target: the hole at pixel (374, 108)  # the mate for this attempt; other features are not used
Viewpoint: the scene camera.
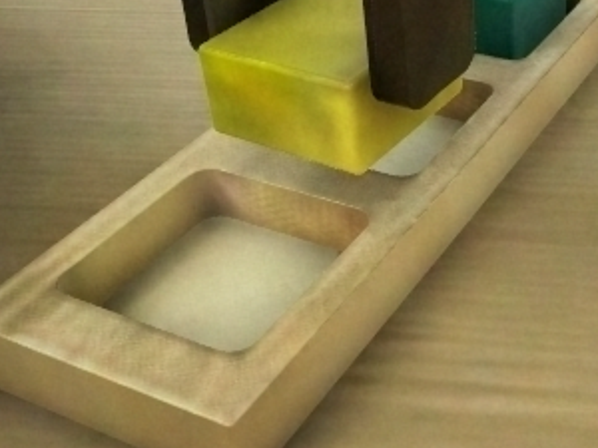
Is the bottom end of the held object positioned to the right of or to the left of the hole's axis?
left
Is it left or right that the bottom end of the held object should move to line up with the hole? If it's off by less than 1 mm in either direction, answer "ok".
right
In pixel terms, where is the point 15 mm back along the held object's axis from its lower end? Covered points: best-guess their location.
[332, 35]
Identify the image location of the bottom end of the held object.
[341, 111]
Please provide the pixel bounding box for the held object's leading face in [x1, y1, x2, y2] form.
[211, 56, 465, 179]
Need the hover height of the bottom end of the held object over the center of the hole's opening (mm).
16.1 mm
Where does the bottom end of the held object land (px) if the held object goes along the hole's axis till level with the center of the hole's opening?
[350, 185]
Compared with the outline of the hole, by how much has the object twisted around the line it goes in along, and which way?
Clockwise, 4°.
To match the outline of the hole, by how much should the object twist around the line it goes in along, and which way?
Anticlockwise, 4°.
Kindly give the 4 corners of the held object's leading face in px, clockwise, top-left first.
[211, 133], [326, 56], [465, 90], [360, 179]
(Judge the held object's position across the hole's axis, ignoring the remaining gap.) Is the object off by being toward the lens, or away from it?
Toward the lens, 27.2 mm.
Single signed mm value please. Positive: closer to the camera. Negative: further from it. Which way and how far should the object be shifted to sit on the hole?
-27.2
